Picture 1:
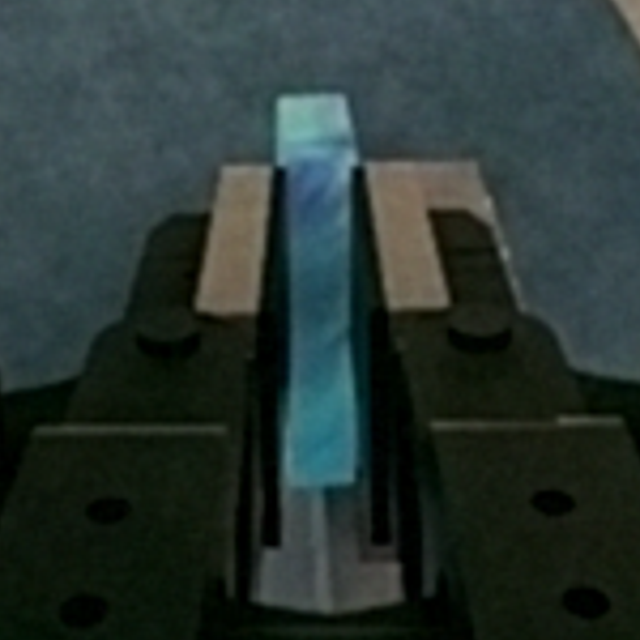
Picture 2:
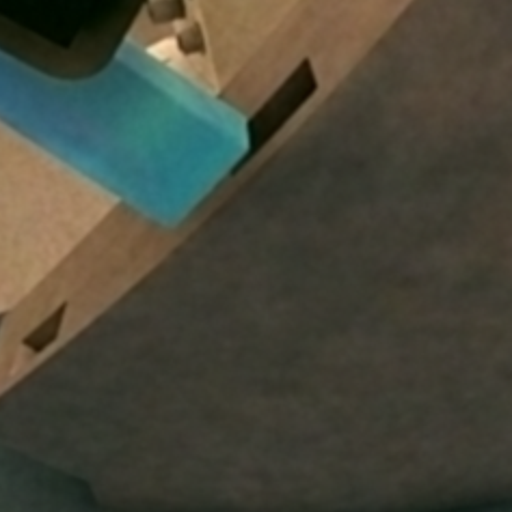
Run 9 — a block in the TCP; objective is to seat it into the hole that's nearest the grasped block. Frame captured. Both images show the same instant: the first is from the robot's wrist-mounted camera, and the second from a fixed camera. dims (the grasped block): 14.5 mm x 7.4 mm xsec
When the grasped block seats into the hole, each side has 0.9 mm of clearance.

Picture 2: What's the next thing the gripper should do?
Move the block 10 mm up in the image and 5 mm away from the camera. Then slide it straight in.
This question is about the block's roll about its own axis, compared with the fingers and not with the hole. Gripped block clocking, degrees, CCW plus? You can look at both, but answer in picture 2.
+4°
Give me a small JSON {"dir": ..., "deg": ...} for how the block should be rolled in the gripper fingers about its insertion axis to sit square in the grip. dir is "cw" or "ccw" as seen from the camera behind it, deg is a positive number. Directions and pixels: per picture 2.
{"dir": "cw", "deg": 4}
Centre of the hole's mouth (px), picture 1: x=394, y=512
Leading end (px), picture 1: x=316, y=446
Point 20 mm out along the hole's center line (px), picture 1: x=396, y=366
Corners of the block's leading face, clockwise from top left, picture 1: x=281, y=409, x=342, y=406, x=354, y=485, x=289, y=489
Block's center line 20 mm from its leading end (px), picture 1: x=316, y=300
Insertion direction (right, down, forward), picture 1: [0.01, 0.91, 0.41]
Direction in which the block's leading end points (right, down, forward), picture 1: [0.00, 0.91, 0.41]
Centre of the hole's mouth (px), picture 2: x=270, y=116
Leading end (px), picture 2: x=209, y=174
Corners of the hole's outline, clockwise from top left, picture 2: x=307, y=55, x=318, y=87, x=230, y=179, x=229, y=140
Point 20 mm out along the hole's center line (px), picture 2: x=141, y=28
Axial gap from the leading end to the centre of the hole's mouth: 4 mm
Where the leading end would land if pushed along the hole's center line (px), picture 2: x=237, y=191
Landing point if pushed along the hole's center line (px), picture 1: x=317, y=474
